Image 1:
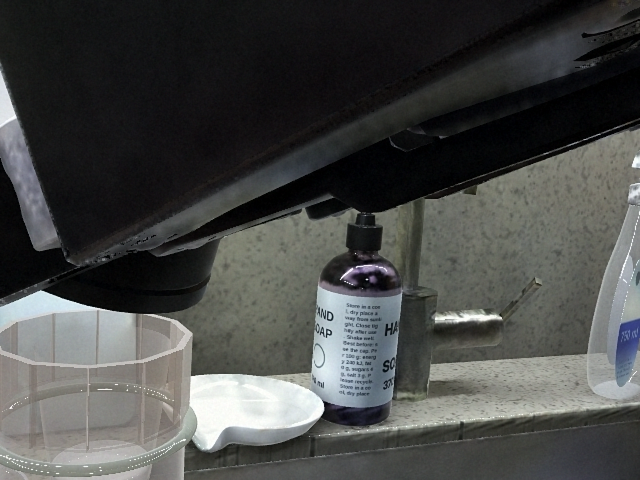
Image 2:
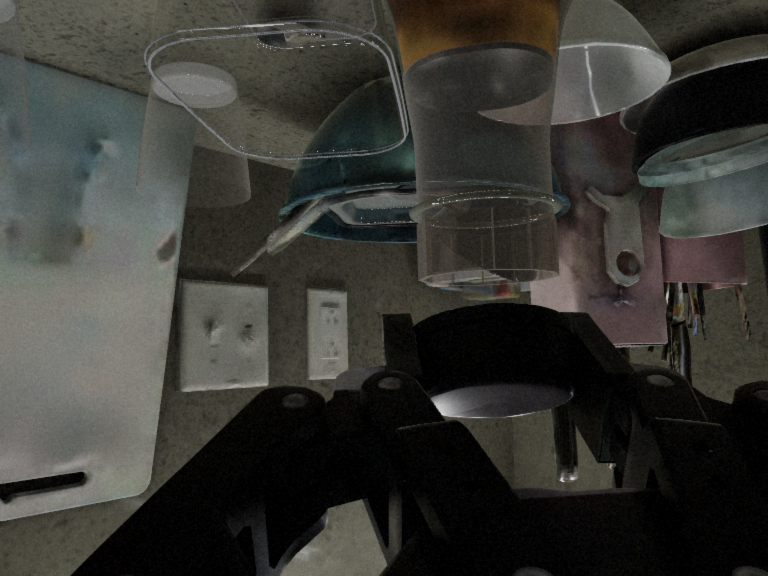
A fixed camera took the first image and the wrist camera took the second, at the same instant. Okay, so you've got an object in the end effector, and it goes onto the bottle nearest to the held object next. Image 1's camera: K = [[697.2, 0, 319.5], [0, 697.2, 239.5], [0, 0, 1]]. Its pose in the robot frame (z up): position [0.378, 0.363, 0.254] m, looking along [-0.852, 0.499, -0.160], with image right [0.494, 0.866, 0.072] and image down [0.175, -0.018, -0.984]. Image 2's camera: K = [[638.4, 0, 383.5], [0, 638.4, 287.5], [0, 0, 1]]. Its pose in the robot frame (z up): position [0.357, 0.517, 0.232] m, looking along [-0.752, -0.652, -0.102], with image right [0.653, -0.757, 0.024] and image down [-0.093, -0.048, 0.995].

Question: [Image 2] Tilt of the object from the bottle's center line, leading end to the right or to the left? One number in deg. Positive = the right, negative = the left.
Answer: -3

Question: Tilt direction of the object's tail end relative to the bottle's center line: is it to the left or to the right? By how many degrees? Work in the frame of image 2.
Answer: Right, 3°

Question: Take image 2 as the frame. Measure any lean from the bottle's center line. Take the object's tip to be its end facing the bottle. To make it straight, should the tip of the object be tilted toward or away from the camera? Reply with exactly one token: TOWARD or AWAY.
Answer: TOWARD

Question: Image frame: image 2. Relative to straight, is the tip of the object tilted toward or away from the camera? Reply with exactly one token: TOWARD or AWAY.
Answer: AWAY
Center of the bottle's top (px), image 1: (94, 334)
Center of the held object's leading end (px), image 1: (96, 258)
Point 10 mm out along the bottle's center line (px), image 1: (95, 281)
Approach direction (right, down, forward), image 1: [-0.07, 0.98, 0.16]
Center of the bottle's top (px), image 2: (488, 278)
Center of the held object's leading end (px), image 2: (488, 333)
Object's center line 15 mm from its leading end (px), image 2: (493, 391)
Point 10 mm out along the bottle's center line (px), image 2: (489, 317)
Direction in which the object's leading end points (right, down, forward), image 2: [-0.02, -0.91, 0.41]
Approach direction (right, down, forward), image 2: [-0.02, -0.99, 0.10]
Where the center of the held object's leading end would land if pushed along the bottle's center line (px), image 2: (485, 278)
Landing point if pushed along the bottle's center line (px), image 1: (95, 333)

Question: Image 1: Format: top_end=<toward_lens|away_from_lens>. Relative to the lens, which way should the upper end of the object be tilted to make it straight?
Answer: top_end=away_from_lens

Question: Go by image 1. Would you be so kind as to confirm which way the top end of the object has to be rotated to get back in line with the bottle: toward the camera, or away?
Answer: Away
